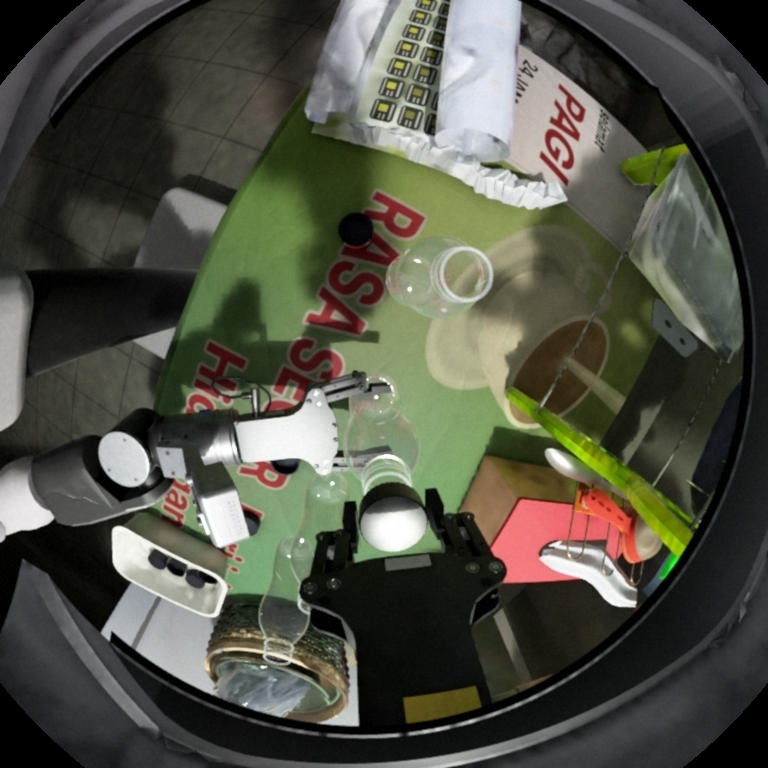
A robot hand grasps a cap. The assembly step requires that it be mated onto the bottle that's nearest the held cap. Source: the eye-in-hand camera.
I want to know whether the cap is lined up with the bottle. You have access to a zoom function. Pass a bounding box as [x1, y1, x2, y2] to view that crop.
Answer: [340, 440, 460, 560]
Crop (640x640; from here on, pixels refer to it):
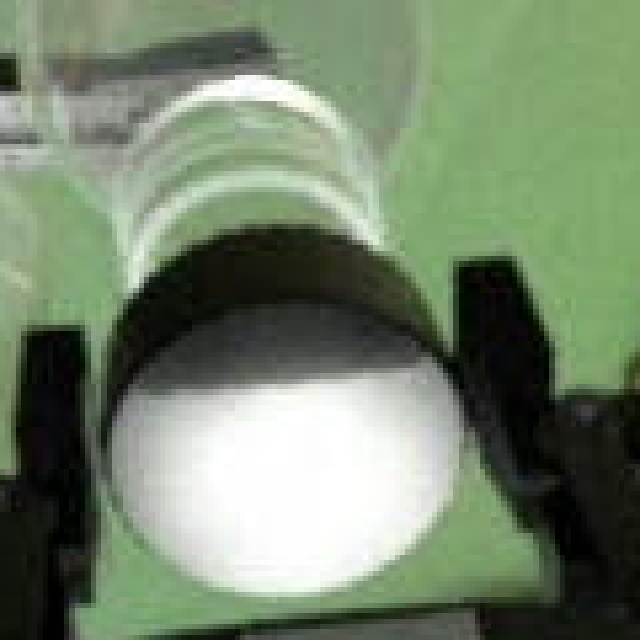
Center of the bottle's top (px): (257, 283)
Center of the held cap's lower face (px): (274, 375)
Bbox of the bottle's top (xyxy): [125, 175, 387, 385]
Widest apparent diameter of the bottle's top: 262 px
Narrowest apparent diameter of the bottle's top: 209 px
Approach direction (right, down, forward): [-0.07, -0.28, 0.96]
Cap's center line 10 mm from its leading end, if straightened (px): (282, 429)
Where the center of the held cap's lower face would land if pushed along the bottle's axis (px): (258, 273)
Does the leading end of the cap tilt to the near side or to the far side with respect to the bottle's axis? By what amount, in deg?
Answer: 8 degrees to the far side
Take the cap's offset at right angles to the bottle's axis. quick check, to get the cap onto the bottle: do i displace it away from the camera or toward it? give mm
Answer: away from the camera, 1.7 mm
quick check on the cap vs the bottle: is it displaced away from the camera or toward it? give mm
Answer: toward the camera, 1.7 mm
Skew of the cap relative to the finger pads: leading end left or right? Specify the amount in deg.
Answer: 0 degrees
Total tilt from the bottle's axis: 8 degrees
